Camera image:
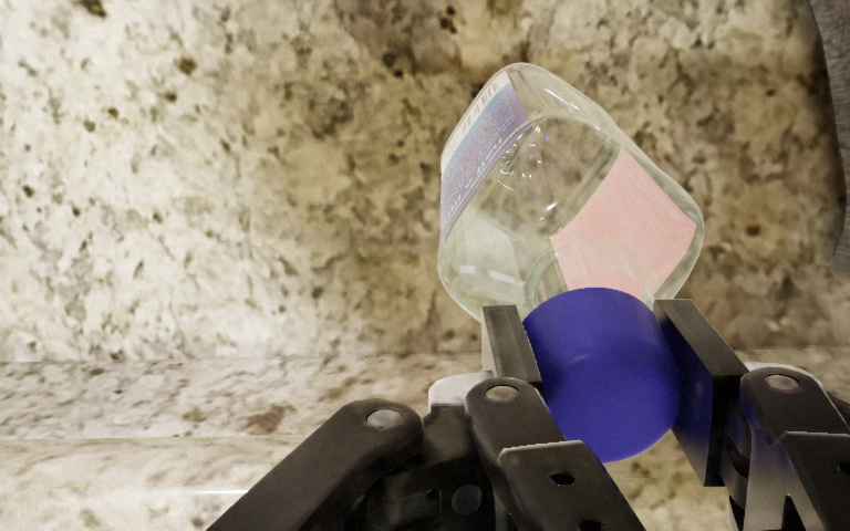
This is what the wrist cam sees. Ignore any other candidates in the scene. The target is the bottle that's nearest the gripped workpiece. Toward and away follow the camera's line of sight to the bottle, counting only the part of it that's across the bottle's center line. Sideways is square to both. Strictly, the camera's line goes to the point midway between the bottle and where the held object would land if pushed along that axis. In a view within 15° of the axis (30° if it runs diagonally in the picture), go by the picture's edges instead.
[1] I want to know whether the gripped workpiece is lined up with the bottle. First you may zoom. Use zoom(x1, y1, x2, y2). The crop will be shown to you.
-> zoom(470, 120, 790, 440)
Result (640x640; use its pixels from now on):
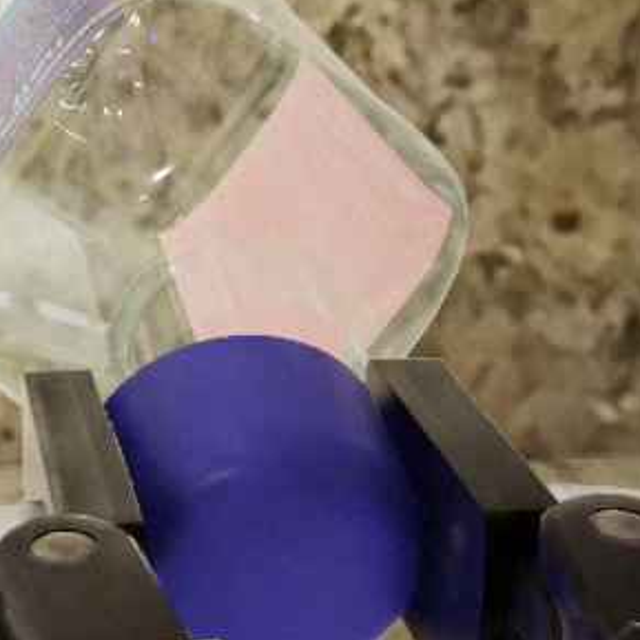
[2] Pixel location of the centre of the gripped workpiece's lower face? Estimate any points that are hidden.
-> (231, 458)
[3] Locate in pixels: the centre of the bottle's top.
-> (260, 411)
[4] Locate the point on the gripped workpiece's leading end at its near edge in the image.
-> (185, 343)
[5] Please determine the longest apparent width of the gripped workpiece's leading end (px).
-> 305
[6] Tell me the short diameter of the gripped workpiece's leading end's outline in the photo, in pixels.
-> 235
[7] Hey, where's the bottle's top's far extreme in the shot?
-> (297, 508)
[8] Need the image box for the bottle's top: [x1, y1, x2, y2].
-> [142, 301, 380, 514]
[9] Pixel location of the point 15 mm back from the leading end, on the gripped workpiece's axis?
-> (260, 553)
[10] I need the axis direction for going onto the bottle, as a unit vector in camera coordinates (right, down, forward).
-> [0.03, -0.36, 0.93]
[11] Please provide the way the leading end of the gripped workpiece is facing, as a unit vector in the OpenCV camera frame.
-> [-0.02, -0.52, 0.85]
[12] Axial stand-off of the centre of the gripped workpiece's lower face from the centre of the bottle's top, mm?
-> 8.7 mm
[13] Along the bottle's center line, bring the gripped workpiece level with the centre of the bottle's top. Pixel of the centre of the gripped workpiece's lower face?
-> (218, 422)
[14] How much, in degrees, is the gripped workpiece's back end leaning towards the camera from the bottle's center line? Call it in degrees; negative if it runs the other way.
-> -10.4
